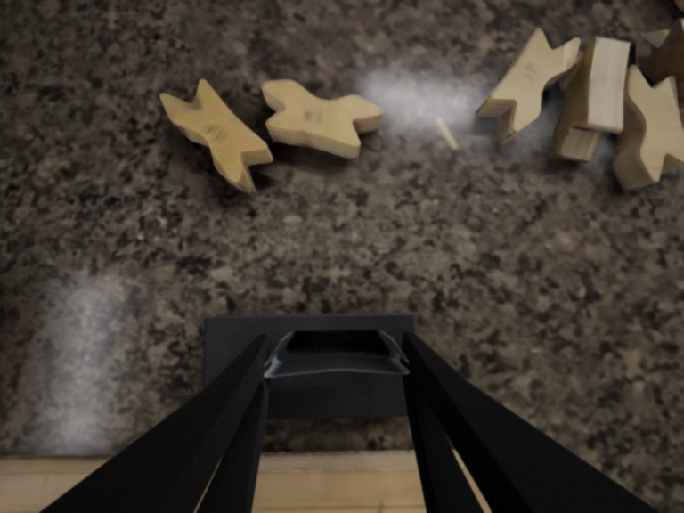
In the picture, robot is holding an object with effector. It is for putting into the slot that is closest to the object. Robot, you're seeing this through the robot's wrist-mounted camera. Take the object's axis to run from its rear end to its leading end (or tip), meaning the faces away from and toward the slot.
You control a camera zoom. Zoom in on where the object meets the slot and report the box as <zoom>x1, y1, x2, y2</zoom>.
<zoom>270, 180, 480, 390</zoom>
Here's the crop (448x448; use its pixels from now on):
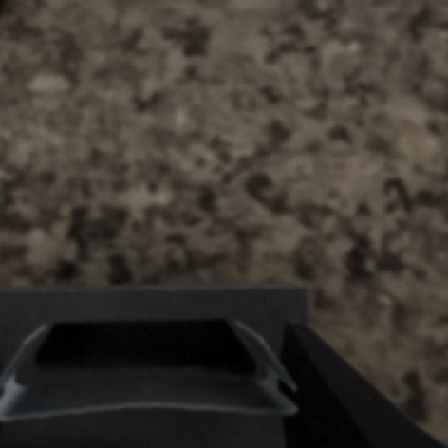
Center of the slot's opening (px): (141, 350)
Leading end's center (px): (141, 355)
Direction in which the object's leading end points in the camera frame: [-0.03, 0.12, 0.99]
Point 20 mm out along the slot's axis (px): (142, 369)
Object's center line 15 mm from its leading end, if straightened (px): (142, 371)
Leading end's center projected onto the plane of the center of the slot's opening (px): (140, 338)
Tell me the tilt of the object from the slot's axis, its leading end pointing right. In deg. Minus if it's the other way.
0.1
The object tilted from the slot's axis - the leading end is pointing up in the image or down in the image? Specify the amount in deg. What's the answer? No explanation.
1.5° down
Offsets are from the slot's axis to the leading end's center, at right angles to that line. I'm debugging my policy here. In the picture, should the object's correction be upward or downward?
Downward
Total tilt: 1.5°
